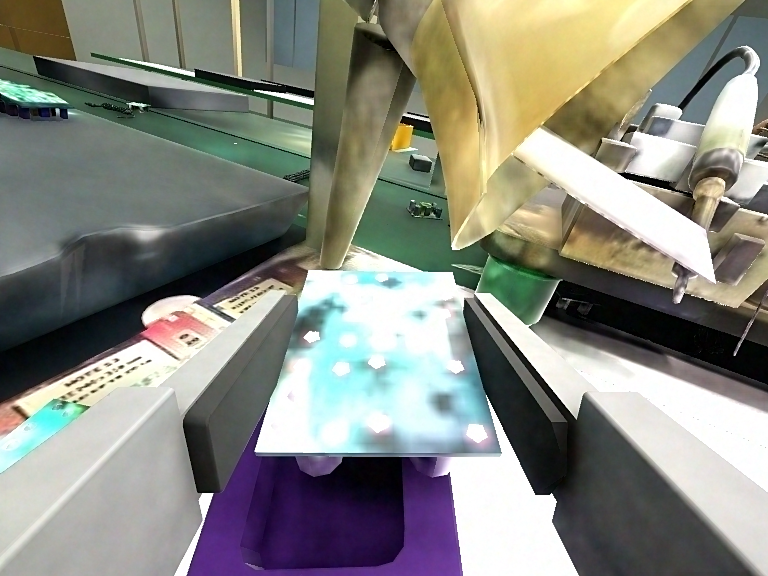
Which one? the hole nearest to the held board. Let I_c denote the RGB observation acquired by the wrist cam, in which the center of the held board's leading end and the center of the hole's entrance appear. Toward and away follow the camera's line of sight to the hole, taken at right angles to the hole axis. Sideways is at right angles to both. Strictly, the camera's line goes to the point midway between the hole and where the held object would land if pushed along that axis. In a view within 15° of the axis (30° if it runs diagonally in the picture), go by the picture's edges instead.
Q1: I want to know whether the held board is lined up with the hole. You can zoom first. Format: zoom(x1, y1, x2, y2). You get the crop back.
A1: zoom(150, 106, 620, 576)
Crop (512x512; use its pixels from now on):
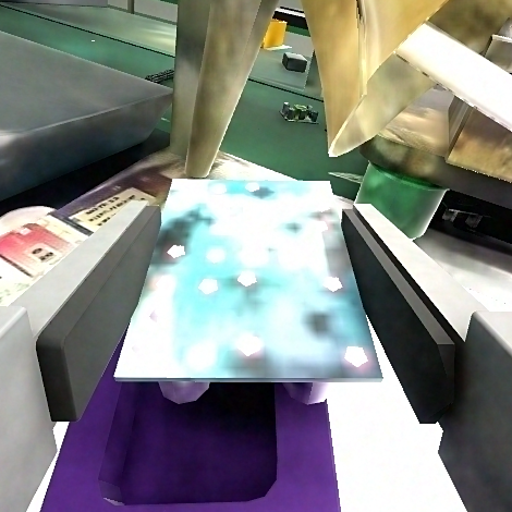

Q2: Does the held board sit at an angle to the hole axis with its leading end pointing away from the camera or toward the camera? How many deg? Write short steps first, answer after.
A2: Leading end at [248, 300]
10 mm back along its center line: [249, 273]
If it were straight, that would be at [242, 277]
The difference has a component of 0.7 px away from the camera
At about 3.79 px/mm, that's 0.7 / 3.79 = 0.2 mm
Its back end leans asin(0.2 / 10) = 1° that way, so its leading end points toward the camera
=> toward, 1°

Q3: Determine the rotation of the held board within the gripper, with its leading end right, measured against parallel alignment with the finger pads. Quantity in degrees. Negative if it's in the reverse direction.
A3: 0

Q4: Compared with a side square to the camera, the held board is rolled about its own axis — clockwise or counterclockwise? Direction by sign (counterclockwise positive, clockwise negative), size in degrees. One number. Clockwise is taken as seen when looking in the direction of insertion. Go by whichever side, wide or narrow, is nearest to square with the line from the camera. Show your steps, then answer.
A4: Across its leading end, its midline runs from [177, 298] to [320, 301]
Square to the camera, that would run from [177, 300] to [320, 300]
So it's rolled about 1° clockwise
=> -1

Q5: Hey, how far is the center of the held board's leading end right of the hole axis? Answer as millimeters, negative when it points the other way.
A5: 17.2

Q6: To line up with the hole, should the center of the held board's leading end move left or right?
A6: left

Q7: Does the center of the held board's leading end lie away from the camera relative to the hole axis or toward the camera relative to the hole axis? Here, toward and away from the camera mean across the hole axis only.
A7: away

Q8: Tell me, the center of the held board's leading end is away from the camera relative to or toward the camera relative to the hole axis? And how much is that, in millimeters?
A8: away, 5.0 mm

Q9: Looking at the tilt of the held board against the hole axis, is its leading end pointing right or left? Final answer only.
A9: left

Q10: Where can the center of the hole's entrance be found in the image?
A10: [197, 367]

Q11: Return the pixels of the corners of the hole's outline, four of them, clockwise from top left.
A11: [147, 282], [270, 273], [278, 503], [91, 505]

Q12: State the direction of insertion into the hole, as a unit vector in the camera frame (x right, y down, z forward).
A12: [0.13, 0.71, 0.69]

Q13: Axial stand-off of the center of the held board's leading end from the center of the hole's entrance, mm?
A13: 8.2 mm

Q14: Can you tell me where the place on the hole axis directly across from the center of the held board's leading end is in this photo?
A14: [188, 353]

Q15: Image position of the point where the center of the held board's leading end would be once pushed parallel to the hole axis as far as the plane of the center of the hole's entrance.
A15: [253, 316]

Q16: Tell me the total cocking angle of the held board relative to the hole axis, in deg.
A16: 10°
